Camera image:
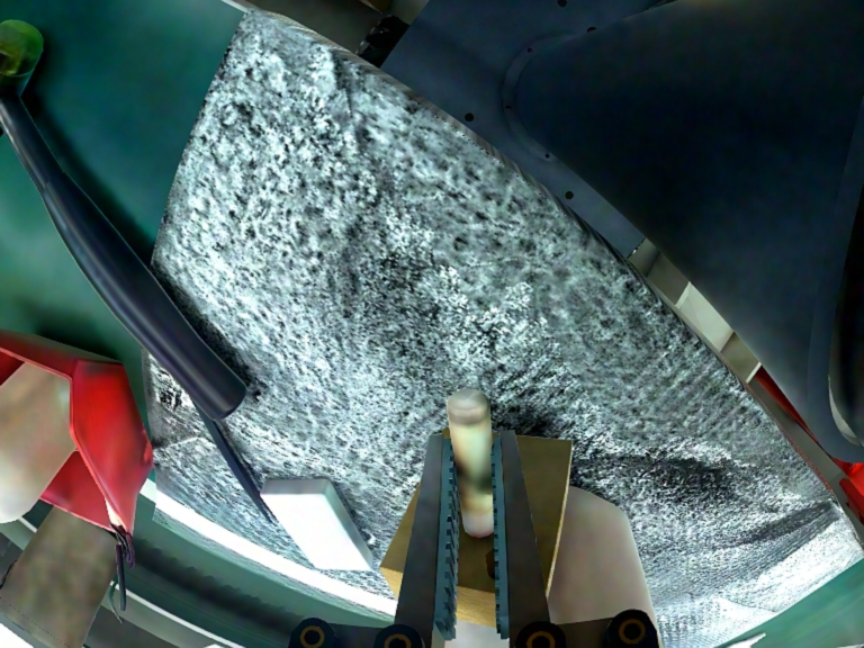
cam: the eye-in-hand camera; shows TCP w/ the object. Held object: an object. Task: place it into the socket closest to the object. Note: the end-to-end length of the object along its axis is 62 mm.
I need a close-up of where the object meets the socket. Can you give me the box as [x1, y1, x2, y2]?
[390, 400, 600, 610]
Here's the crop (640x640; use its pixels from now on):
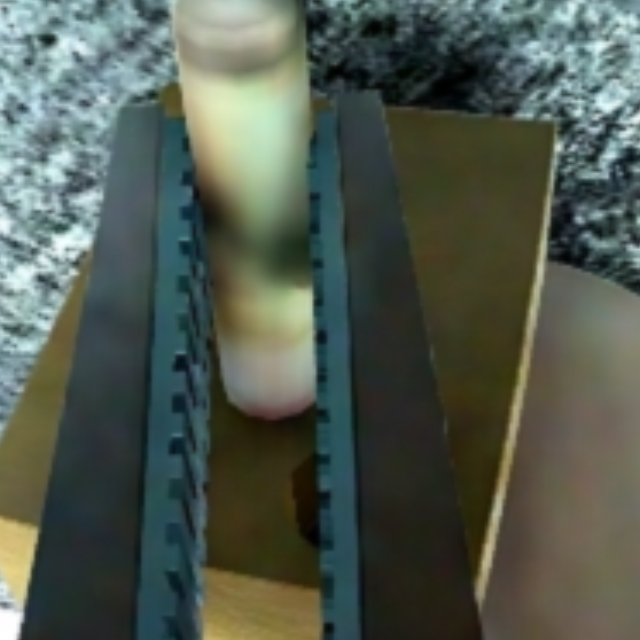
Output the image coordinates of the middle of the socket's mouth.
(346, 497)
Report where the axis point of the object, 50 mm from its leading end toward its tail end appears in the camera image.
(245, 88)
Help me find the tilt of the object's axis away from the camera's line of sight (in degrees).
37°
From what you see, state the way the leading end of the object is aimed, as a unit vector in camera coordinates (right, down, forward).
[0.13, 0.89, 0.44]
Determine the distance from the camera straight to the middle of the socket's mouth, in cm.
16.3 cm
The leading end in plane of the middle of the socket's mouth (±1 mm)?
yes
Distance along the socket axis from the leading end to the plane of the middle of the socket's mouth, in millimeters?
0.4 mm
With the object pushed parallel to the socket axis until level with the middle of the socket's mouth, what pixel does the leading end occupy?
(275, 385)
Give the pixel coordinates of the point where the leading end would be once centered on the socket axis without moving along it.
(346, 495)
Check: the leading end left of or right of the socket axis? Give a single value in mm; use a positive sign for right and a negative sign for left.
-7.1
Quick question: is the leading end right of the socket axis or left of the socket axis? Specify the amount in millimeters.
left, 7.1 mm
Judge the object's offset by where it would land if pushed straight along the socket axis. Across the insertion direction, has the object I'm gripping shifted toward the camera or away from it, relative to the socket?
It has shifted away from the camera.
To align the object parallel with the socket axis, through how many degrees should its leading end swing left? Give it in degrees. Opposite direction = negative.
-1
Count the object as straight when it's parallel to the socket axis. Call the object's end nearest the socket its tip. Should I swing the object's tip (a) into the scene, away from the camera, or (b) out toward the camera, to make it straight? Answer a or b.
a
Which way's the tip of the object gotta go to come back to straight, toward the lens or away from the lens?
Away
